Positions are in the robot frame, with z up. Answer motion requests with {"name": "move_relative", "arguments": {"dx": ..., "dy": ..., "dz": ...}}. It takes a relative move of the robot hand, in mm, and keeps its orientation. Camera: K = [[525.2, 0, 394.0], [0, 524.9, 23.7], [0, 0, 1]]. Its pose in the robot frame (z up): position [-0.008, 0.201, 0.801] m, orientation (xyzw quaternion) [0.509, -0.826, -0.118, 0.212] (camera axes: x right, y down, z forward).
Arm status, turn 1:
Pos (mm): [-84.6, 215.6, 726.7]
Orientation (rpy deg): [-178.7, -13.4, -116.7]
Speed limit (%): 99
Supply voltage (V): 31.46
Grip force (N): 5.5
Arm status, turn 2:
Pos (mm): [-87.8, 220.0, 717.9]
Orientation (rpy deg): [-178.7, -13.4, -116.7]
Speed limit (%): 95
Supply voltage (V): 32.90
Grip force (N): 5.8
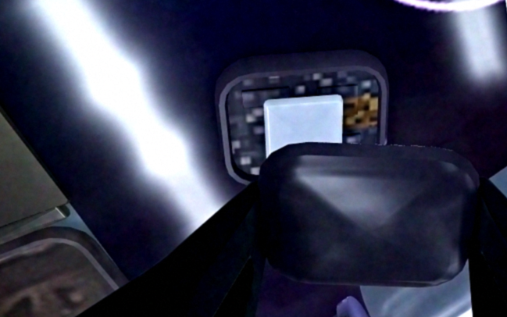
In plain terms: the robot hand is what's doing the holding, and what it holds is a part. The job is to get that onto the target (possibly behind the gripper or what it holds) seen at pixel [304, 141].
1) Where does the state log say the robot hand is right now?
[-87.8, 220.0, 717.9]
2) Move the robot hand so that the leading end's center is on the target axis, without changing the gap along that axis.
{"name": "move_relative", "arguments": {"dx": -2.1, "dy": 12.3, "dz": 0.0}}
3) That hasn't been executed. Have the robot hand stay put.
{"name": "move_relative", "arguments": {"dx": 0.0, "dy": 0.0, "dz": 0.0}}
